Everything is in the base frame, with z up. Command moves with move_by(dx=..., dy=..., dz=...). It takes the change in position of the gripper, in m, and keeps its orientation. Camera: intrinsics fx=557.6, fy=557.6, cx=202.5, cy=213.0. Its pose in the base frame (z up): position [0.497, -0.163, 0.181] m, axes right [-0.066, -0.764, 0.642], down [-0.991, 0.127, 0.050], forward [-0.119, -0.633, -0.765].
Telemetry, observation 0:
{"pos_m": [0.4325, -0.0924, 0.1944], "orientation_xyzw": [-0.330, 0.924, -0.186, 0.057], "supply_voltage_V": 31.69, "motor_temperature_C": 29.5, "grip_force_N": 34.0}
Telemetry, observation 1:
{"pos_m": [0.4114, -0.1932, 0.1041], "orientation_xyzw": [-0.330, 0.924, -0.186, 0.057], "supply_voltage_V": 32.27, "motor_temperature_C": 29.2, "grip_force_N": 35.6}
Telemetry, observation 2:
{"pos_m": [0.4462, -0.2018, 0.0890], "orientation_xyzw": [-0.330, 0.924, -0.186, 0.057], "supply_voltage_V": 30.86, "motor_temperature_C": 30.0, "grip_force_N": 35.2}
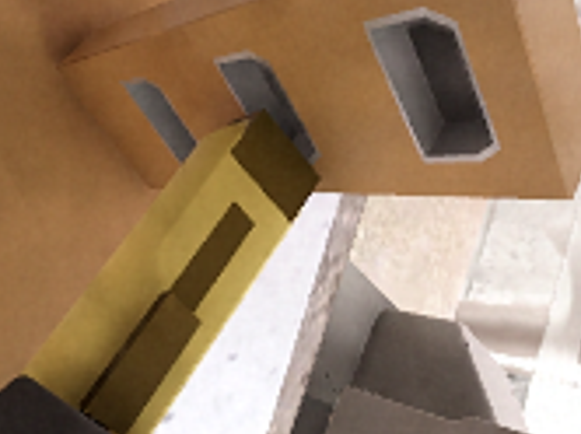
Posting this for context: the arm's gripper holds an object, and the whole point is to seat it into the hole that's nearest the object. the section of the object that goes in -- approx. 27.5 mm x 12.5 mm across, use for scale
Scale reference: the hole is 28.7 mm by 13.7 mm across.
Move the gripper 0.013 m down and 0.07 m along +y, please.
move_by(dx=0.0000, dy=0.0700, dz=-0.0130)
